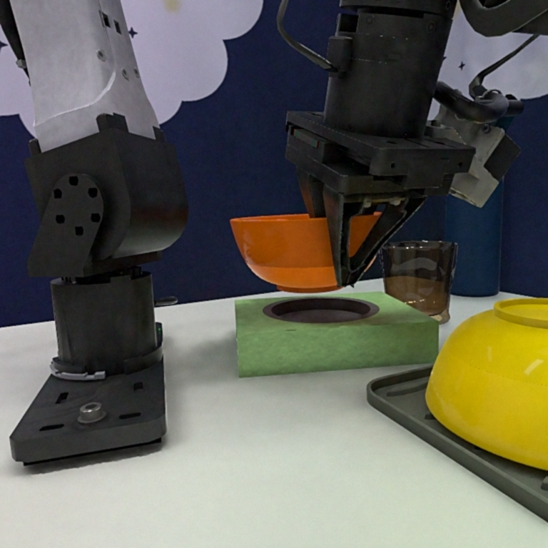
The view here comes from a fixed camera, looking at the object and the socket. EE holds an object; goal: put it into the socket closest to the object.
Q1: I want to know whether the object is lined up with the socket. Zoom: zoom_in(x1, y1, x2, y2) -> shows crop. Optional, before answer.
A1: zoom_in(180, 190, 400, 410)
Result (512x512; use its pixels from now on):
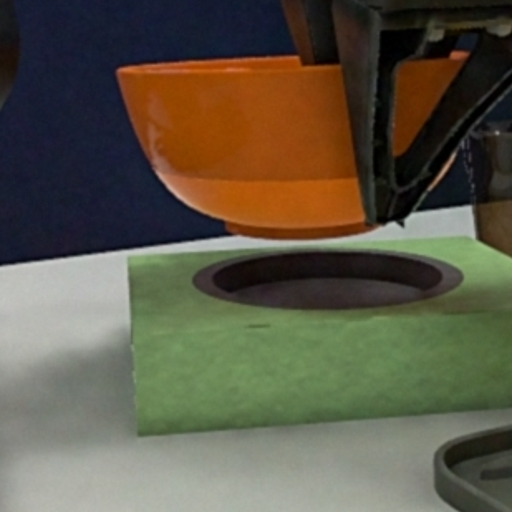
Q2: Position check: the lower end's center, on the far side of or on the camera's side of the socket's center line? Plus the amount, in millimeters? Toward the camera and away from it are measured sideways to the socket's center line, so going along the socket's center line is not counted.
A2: Hard to tell from this view: somewhere between 30.0 mm to the camera's side and 19.0 mm to the camera's side. I'd look again from closer, or from another side.
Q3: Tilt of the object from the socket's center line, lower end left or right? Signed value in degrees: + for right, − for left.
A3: 0
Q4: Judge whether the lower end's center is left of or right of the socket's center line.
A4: left
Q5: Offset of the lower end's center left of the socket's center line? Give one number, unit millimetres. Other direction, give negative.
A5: 7.4
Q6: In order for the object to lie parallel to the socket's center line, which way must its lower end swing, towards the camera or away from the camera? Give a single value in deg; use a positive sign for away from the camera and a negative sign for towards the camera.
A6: -1
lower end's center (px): (303, 224)
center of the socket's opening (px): (325, 274)
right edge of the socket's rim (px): (442, 272)
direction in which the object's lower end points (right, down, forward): [0.04, 0.99, 0.16]
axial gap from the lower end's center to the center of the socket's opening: 23.2 mm
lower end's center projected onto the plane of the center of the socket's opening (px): (305, 291)
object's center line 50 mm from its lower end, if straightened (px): (299, 74)
